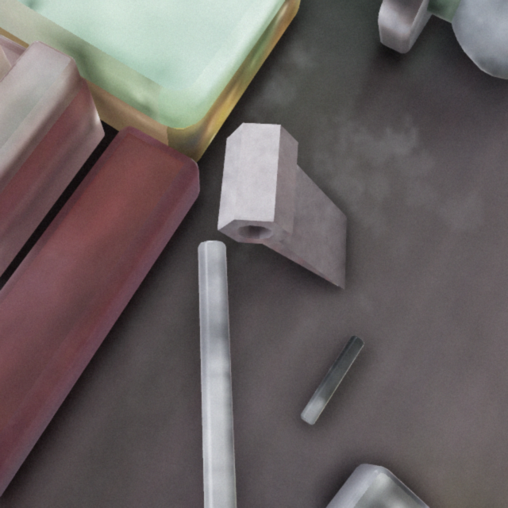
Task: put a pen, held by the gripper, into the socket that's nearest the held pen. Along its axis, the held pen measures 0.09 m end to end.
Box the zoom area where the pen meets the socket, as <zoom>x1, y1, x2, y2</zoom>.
<zoom>110, 140, 330, 360</zoom>
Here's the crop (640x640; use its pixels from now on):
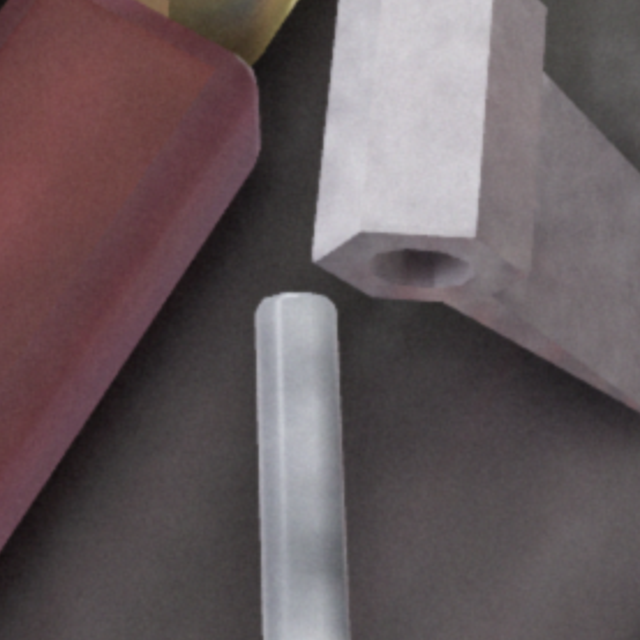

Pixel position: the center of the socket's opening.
(420, 269)

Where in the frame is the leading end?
(295, 302)

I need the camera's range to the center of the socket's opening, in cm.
13.5 cm

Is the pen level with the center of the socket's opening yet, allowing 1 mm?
No

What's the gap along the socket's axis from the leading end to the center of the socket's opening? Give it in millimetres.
4.8 mm

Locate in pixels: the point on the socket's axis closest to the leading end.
(416, 324)

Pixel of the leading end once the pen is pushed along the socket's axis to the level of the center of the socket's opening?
(301, 246)

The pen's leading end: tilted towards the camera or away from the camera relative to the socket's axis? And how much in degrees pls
Away, 1°

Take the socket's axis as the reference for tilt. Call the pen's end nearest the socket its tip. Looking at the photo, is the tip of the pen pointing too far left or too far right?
It's pointing too far left.

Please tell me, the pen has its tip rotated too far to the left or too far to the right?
Too far to the left.

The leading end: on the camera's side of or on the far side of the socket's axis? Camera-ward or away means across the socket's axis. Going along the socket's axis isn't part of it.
Camera's side

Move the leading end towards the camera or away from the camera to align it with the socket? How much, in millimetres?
Away, 2.6 mm

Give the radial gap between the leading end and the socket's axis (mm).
10.2 mm
